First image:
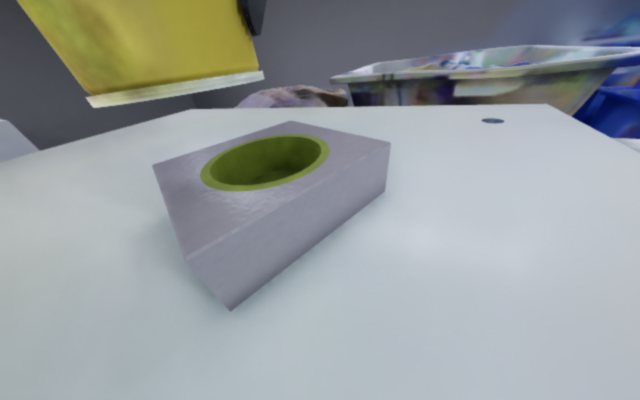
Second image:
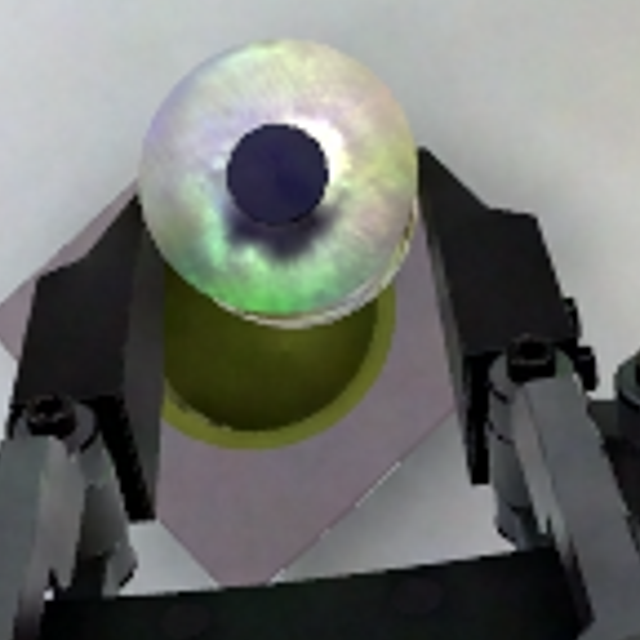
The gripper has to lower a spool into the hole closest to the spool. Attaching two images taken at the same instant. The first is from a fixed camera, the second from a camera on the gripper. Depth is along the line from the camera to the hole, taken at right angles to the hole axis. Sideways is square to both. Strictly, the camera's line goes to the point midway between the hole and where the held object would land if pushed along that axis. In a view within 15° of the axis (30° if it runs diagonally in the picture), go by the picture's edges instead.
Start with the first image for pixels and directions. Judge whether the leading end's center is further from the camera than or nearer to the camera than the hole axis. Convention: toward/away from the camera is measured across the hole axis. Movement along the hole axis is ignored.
Nearer

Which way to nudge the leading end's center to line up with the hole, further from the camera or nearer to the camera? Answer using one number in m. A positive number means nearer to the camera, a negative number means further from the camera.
-0.0077

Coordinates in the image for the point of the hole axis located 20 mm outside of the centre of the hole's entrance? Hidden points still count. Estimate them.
[250, 97]

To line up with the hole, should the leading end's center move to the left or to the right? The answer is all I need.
Right

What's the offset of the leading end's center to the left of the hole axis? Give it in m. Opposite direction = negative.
0.0145

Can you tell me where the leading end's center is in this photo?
[191, 90]

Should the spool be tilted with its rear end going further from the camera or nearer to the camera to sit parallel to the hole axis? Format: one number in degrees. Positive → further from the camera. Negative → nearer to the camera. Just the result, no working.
-1

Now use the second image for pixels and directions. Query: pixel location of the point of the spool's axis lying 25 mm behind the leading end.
[279, 177]

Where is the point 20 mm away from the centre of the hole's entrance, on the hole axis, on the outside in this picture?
[234, 296]

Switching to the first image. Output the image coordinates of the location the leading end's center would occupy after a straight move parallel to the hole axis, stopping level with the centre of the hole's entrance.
[229, 174]

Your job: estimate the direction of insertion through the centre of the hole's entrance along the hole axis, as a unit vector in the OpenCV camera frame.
[0.11, 0.79, 0.60]

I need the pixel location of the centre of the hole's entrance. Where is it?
[267, 155]

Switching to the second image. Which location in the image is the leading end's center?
[293, 205]

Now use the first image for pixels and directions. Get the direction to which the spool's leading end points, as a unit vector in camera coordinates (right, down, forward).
[0.13, 0.80, 0.59]

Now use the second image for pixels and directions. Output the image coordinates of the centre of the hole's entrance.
[251, 308]

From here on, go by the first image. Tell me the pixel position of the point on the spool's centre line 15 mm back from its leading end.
[153, 8]

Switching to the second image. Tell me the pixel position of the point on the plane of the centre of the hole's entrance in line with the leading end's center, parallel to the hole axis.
[308, 230]
